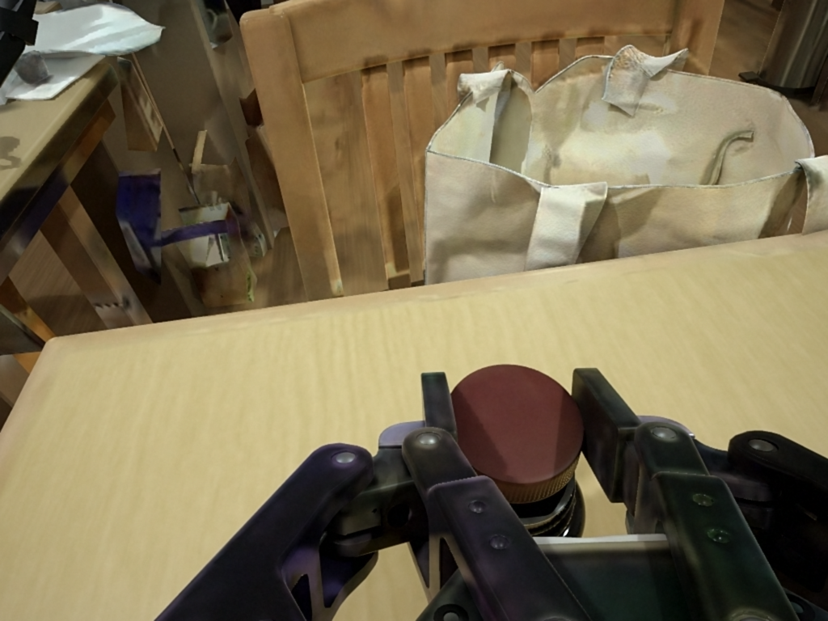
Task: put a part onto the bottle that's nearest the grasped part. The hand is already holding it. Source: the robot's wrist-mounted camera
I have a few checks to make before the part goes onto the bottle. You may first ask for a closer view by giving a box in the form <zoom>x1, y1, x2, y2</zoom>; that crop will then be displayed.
<zoom>360, 300, 600, 540</zoom>
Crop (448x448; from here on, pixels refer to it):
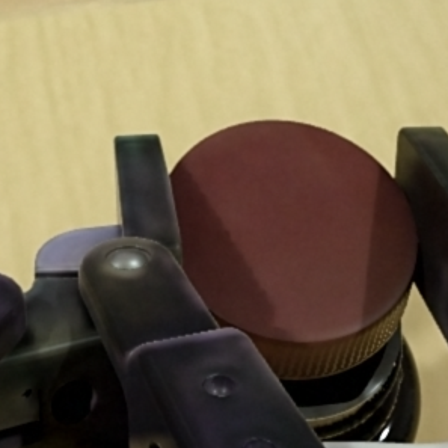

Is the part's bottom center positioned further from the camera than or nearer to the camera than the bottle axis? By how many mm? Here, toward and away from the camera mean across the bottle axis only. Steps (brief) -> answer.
Bottom at (278, 256), bottle at (291, 313)
Gap along the axis ≈ 6.8 mm
Pushed straight on, it lands at (277, 278)
Its miss has a component of 32.9 px further from the camera
Scale that way ≈ 5.38 px/mm
Offset = 32.9 / 5.38 = 6.1 mm
=> 6.1 mm further

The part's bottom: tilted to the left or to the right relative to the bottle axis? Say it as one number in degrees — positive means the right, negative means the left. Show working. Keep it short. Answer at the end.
Bottom at (278, 256)
10 mm back along its center line: (286, 223)
If it were straight, that would be at (281, 221)
The difference has a component of 5.4 px to the right
At about 6.55 px/mm, that's 5.4 / 6.55 = 0.8 mm
Its back end leans asin(0.8 / 10) = 5° that way, so its bottom points to the left
=> -5

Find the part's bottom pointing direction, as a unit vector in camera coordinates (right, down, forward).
[0.01, 0.69, 0.73]

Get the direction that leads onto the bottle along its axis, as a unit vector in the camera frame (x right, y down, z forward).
[0.08, 0.71, 0.70]
